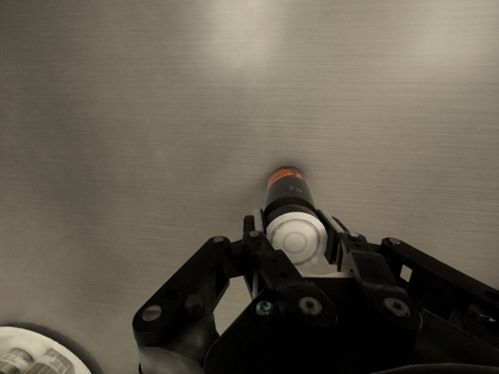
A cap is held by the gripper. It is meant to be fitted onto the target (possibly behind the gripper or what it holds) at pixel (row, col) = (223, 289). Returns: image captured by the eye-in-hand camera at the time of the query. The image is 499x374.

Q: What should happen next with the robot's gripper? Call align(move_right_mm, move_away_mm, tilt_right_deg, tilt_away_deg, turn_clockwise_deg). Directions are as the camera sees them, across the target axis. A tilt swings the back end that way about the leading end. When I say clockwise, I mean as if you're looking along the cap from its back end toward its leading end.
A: align(-0.5, -2.3, -9, 3, 0)

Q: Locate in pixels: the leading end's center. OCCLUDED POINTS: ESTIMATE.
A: x=291, y=233

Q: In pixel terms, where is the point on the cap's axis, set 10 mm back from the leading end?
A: x=294, y=240

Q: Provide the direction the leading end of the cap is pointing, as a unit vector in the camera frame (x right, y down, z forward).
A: [-0.01, -0.28, 0.96]

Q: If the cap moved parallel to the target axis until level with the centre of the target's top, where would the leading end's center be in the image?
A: x=290, y=225

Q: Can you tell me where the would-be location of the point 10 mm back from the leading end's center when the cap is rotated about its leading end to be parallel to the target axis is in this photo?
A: x=291, y=241
